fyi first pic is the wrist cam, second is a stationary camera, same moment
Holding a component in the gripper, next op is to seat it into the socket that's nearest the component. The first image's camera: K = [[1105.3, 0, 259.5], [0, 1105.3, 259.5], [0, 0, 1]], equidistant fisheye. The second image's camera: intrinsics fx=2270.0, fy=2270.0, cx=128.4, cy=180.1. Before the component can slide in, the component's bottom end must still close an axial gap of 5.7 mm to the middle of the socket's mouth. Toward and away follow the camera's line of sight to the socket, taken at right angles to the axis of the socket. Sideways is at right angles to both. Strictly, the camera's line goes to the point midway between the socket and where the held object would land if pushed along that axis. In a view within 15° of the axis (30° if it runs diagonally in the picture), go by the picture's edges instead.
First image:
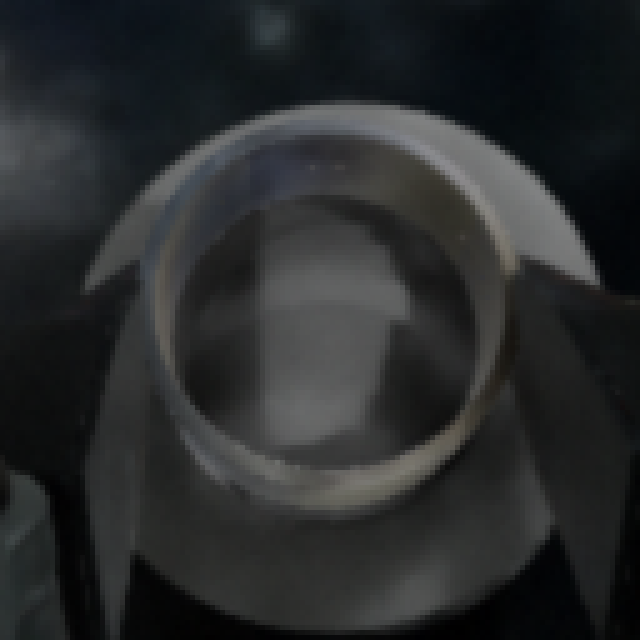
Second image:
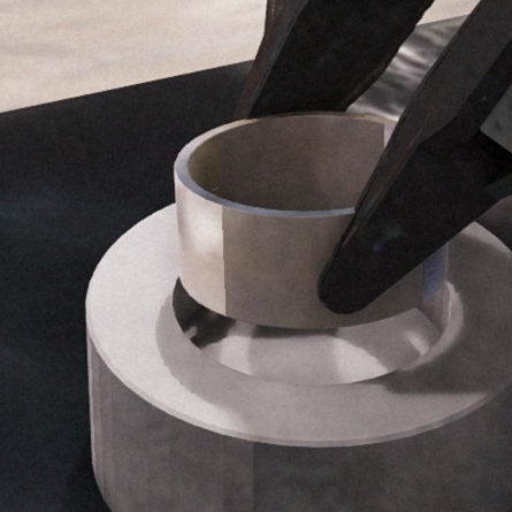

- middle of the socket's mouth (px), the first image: [329, 349]
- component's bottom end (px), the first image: [325, 338]
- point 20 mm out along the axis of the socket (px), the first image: [305, 302]
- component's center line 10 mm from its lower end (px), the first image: [327, 317]
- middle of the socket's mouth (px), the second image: [311, 298]
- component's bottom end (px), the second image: [312, 269]
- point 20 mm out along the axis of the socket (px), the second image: [313, 197]
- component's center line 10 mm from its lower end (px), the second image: [311, 213]
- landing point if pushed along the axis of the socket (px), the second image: [312, 297]
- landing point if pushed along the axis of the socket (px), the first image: [331, 350]
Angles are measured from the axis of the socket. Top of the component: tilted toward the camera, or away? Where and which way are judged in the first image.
Toward
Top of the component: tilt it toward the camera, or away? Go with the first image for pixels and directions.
Away
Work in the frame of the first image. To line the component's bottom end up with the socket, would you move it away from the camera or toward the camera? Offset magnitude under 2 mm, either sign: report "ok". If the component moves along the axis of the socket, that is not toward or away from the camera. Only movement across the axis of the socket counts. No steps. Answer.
ok
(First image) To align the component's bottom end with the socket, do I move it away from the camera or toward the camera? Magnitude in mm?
0.3 mm away
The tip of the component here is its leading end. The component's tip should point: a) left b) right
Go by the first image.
b
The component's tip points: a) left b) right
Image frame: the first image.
a
